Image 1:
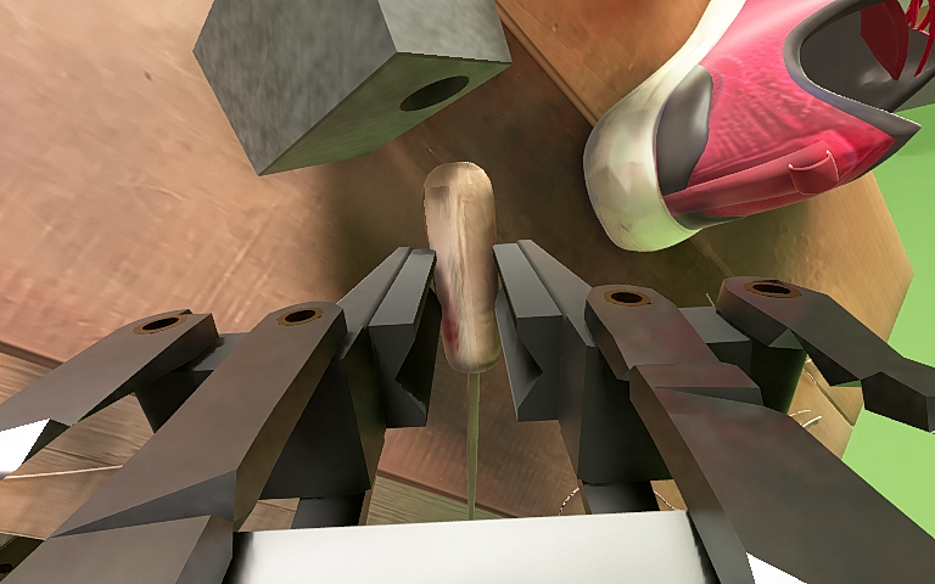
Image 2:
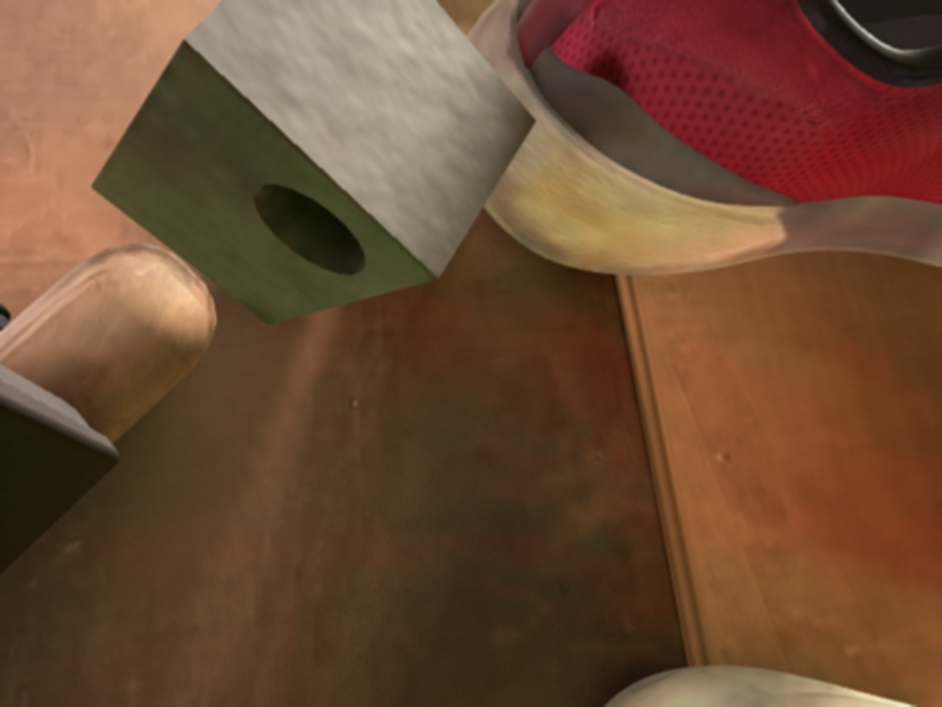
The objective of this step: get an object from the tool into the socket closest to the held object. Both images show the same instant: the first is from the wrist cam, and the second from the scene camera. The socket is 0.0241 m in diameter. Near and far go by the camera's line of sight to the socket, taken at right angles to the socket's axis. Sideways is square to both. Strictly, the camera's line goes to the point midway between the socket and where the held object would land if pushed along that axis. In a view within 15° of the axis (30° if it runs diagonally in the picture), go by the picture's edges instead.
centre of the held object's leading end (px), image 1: [454, 162]
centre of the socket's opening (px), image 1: [434, 94]
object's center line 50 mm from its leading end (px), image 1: [469, 316]
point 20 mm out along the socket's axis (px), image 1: [456, 156]
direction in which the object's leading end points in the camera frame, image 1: [-0.09, -0.94, -0.33]
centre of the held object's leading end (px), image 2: [189, 270]
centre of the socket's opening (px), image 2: [309, 232]
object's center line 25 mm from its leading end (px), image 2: [62, 385]
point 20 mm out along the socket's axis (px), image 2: [248, 314]
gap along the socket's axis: 22.6 mm
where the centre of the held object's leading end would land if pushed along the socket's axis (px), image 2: [270, 171]
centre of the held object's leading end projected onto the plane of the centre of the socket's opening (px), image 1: [425, 82]
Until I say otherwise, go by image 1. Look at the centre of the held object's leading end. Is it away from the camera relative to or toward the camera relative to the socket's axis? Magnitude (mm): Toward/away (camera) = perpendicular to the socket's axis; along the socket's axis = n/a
toward, 15.3 mm
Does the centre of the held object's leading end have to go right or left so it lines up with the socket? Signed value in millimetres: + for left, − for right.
-1.3
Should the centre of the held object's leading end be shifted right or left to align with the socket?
right
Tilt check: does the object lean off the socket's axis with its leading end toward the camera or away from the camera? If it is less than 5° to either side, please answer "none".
none
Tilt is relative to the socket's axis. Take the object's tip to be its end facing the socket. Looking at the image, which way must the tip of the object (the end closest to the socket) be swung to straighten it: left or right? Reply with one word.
left
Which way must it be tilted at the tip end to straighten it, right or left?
left
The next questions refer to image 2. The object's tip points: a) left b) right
b
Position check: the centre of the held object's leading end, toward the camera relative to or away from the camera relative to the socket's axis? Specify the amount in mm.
toward, 10.0 mm
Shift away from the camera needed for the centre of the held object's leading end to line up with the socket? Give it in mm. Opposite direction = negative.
10.0
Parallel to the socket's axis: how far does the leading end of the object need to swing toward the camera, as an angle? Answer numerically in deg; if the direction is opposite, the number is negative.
-13
